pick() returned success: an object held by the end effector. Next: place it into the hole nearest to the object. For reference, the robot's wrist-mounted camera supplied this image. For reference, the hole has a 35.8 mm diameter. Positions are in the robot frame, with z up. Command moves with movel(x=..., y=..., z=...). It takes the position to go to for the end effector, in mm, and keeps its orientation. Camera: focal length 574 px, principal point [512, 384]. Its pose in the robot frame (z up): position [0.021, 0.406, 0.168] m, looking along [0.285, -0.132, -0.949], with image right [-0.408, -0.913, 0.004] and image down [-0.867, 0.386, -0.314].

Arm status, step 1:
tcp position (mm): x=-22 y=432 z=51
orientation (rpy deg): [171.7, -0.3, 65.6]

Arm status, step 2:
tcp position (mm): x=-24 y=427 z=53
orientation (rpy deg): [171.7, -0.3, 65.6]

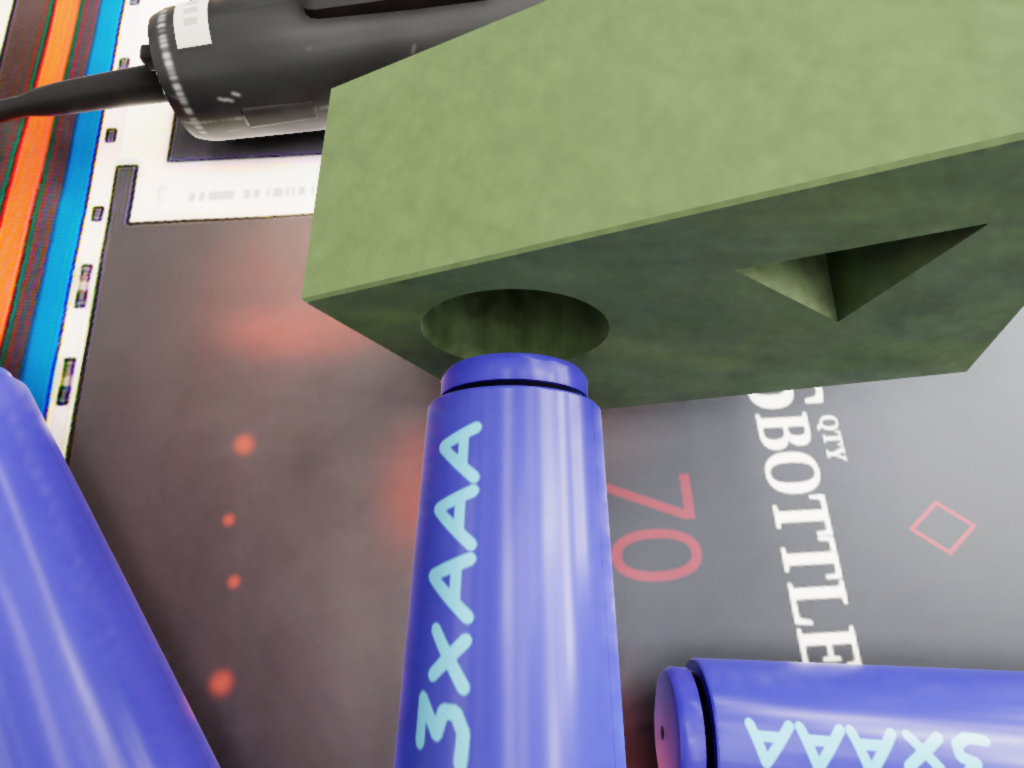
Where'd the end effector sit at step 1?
x=-22 y=432 z=51

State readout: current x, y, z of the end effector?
x=-24 y=427 z=53

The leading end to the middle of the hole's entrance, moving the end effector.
movel(x=-17, y=424, z=55)
